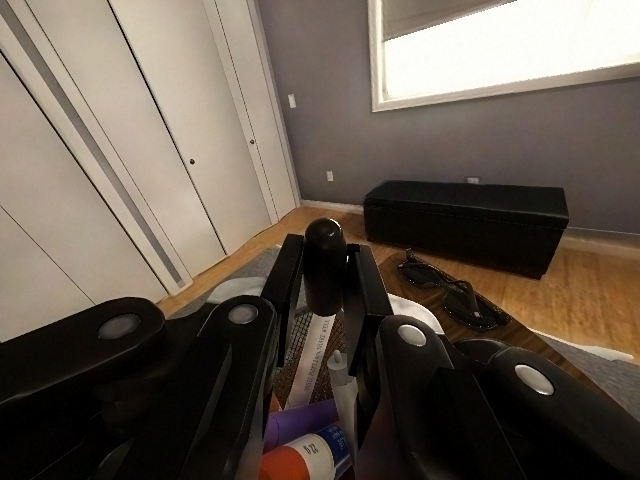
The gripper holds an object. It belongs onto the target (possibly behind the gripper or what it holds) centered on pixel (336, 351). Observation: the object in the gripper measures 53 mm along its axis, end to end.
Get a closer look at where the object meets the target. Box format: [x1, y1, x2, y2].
[230, 210, 400, 380]
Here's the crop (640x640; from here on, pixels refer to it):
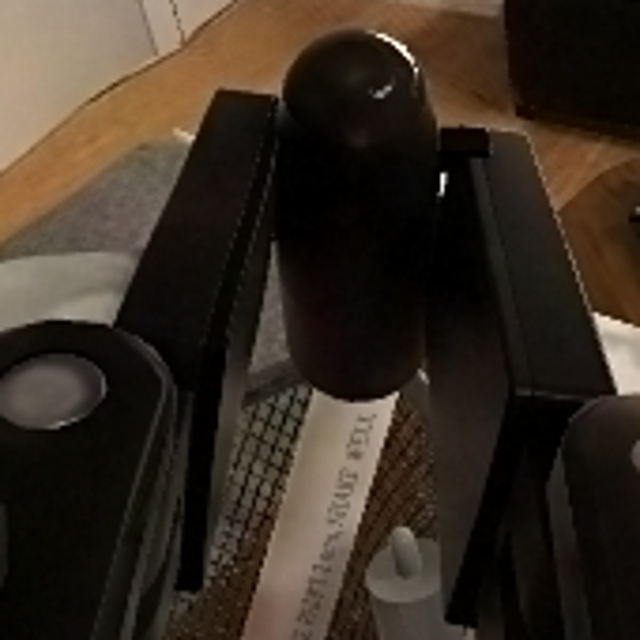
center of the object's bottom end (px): (357, 331)
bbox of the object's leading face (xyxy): [286, 266, 430, 403]
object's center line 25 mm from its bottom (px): (357, 234)
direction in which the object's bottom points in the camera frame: [0.02, 0.61, 0.79]
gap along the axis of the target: 45.5 mm
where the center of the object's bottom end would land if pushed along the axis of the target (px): (417, 544)
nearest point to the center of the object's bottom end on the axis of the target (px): (337, 323)
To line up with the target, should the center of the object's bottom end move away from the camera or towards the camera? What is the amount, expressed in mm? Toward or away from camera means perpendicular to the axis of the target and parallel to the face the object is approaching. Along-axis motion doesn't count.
2.6 mm away
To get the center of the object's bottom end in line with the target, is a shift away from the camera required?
yes
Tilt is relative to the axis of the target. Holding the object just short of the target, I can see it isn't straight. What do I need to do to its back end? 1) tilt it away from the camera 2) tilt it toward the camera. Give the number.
1
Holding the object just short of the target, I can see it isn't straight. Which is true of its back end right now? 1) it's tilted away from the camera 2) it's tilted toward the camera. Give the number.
2
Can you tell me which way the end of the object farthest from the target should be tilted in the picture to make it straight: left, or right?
Left
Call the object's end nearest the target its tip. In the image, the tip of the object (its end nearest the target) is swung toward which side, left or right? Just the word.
left
